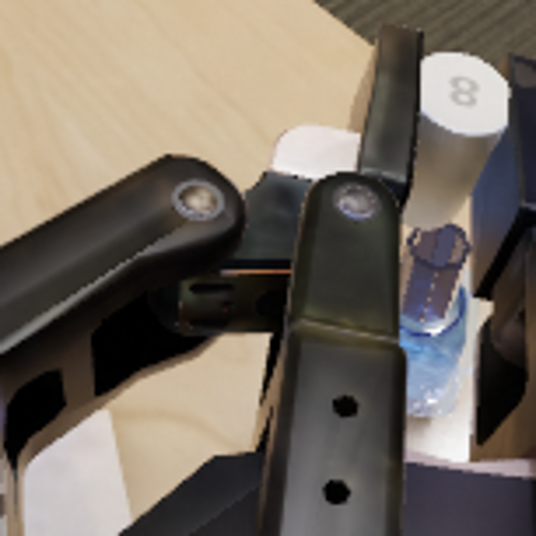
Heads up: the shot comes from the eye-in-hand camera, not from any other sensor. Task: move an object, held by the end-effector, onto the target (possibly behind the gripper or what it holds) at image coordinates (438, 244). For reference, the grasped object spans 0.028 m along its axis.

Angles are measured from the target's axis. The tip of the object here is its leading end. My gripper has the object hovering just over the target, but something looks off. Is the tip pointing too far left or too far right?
Too far left.
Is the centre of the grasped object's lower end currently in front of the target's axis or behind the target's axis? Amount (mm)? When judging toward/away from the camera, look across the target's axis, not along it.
in front, 6 mm
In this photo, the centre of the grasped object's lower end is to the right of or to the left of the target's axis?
left
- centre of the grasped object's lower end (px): (417, 187)
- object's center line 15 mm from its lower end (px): (441, 138)
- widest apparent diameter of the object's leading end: 100 px
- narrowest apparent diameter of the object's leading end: 78 px
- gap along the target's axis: 25 mm
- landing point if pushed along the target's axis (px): (401, 259)
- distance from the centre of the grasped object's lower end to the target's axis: 9 mm
